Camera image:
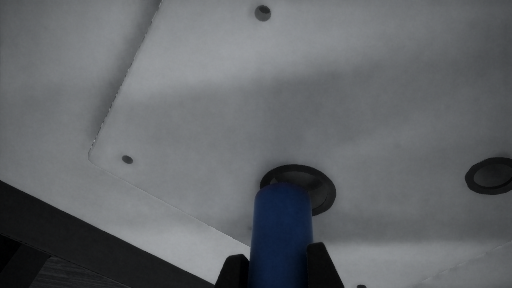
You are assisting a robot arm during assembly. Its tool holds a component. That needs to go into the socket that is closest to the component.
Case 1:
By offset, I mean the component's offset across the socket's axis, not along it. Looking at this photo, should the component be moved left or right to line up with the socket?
It should be moved right.
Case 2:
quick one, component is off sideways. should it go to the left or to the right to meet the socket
to the right
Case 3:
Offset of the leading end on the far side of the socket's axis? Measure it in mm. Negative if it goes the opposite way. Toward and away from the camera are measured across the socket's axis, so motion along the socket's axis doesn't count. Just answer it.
2.1
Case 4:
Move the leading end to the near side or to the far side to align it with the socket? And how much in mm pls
2.1 mm to the near side
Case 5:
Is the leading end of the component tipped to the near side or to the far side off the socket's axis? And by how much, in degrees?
1 degree to the far side
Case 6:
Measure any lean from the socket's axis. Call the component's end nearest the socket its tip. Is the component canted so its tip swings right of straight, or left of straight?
Left
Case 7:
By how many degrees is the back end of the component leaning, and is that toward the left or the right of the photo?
7°, toward the right.
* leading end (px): x=282, y=200
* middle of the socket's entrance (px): x=297, y=192
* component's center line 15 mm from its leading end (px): x=282, y=244
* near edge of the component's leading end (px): x=284, y=180
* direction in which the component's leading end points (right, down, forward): [0.04, -0.64, 0.77]
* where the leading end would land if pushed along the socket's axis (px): x=283, y=195
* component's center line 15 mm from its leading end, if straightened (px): x=275, y=244
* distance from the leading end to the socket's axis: 4.4 mm
